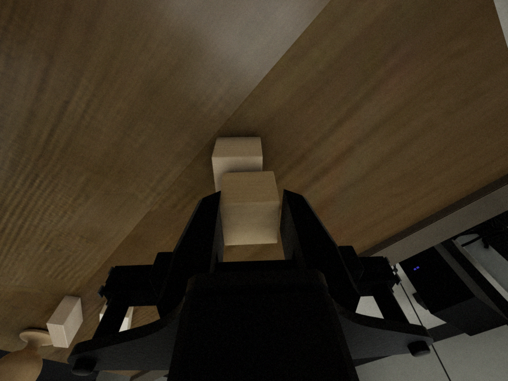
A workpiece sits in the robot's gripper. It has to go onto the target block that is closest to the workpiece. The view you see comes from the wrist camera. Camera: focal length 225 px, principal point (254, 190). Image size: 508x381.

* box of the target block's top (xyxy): [210, 156, 263, 198]
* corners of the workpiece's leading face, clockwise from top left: (222, 172), (273, 170), (272, 209), (227, 211)
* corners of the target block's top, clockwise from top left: (210, 157), (263, 156), (261, 197), (216, 198)
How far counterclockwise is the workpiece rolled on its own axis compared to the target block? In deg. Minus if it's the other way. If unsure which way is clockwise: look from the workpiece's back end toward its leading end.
1
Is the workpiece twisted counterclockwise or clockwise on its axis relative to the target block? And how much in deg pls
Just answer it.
counterclockwise, 1 deg
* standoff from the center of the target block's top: 3 mm
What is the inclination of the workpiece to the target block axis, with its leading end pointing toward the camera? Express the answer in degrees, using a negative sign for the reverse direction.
-1
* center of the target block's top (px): (238, 178)
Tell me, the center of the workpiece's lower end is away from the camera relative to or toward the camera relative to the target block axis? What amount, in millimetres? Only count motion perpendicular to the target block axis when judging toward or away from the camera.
away, 7 mm
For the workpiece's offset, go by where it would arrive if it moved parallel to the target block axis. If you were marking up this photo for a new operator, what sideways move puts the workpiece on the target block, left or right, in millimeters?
Left, 6 mm
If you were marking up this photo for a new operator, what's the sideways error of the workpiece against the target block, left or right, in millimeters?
Right, 6 mm
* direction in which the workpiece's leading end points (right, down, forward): [-0.04, -0.58, 0.82]
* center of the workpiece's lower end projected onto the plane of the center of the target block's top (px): (248, 188)
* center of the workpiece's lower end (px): (248, 191)
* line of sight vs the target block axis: 33 deg
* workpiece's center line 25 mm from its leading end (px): (250, 221)
